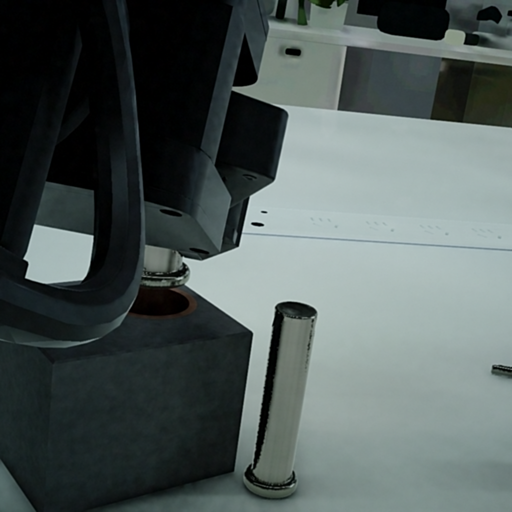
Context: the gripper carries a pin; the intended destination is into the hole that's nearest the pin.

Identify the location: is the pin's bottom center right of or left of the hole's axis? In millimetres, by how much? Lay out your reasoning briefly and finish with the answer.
Bottom at x=150, y=277, hole at x=149, y=300
Gap along the axis ≈ 9.1 mm
Pushed straight in, it lands at x=148, y=302
Its miss has a component of 0.7 px left
Scale that way ≈ 2.97 px/mm
Offset = 0.7 / 2.97 = 0.2 mm
Answer: Left, 0.2 mm

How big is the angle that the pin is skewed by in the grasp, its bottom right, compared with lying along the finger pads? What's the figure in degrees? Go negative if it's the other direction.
0

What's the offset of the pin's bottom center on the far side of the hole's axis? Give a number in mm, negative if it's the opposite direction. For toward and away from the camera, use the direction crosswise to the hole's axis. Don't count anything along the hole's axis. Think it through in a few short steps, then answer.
Bottom at x=150, y=277, hole at x=149, y=300
Gap along the axis ≈ 9.1 mm
Pushed straight in, it lands at x=148, y=302
Its miss has a component of 2.4 px toward the camera
Scale that way ≈ 1.09 px/mm
Offset = 2.4 / 1.09 = 2.2 mm
Answer: -2.2

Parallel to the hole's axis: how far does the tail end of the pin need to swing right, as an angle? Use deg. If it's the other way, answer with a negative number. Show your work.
Bottom at x=150, y=277
10 mm back along its center line: x=153, y=248
If it were straight, that would be at x=153, y=248
The difference has a component of 0.1 px right
At about 3.04 px/mm, that's 0.1 / 3.04 = 0.0 mm
Its tail end leans asin(0.0 / 10) = 0° that way
Answer: 0
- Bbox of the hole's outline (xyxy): [109, 285, 189, 315]
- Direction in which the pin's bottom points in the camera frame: [-0.13, 0.95, 0.30]
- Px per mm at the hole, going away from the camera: 1.1
